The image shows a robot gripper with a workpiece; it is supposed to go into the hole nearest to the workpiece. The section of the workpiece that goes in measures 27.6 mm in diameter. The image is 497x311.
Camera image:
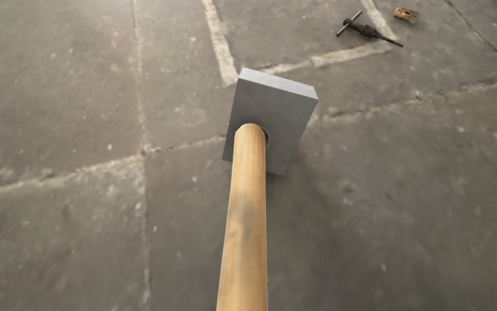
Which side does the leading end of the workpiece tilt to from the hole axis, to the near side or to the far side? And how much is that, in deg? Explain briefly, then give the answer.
Leading end at (249, 132)
50 mm back along its center line: (250, 174)
If it were straight, that would be at (243, 165)
The difference has a component of 8.2 px to the far side
At about 0.98 px/mm, that's 8.2 / 0.98 = 8.4 mm
Its back end leans asin(8.4 / 50) = 10° that way, so its leading end points to the near side
Answer: 10° to the near side

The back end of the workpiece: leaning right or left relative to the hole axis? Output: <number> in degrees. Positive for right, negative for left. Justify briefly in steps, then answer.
Leading end at (249, 132)
50 mm back along its center line: (250, 174)
If it were straight, that would be at (243, 165)
The difference has a component of 8.5 px right
At about 1.3 px/mm, that's 8.5 / 1.3 = 6.5 mm
Its back end leans asin(6.5 / 50) = 7° that way, so its leading end points left
Answer: 7

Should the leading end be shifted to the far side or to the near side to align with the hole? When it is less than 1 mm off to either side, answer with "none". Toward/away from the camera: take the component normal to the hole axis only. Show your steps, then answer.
Leading end at (249, 132), hole at (252, 139)
Gap along the axis ≈ 3.8 mm
Pushed straight in, it lands at (250, 130)
Its miss has a component of 9.1 px to the near side
Scale that way ≈ 0.88 px/mm
Offset = 9.1 / 0.88 = 10.3 mm
Answer: far side

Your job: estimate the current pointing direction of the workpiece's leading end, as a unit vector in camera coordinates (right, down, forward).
[0.00, -0.74, 0.67]

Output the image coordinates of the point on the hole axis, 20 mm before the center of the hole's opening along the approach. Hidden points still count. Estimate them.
(250, 151)

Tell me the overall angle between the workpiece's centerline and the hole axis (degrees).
12
